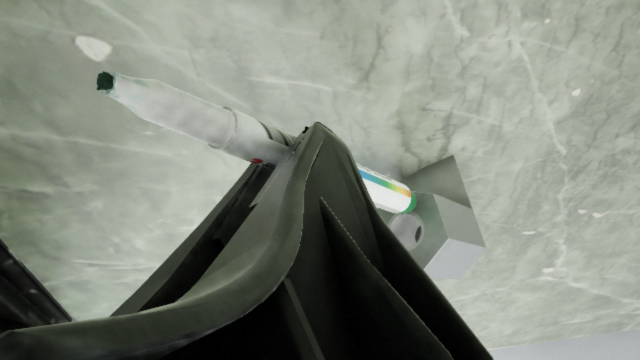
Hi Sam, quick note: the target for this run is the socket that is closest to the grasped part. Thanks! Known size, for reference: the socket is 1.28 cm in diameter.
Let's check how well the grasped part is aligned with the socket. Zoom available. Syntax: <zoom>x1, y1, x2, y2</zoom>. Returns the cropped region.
<zoom>300, 110, 470, 280</zoom>
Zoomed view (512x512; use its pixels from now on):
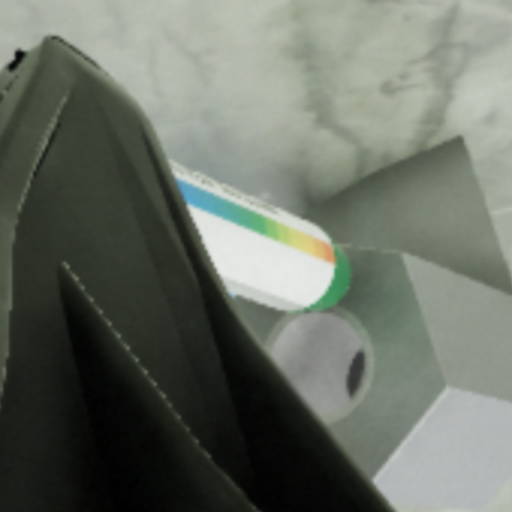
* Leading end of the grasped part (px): (318, 276)
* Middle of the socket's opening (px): (316, 363)
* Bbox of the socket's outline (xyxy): [270, 311, 364, 415]
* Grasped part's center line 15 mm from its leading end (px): (265, 254)
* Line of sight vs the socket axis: 26°
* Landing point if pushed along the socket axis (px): (327, 278)
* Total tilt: 2°
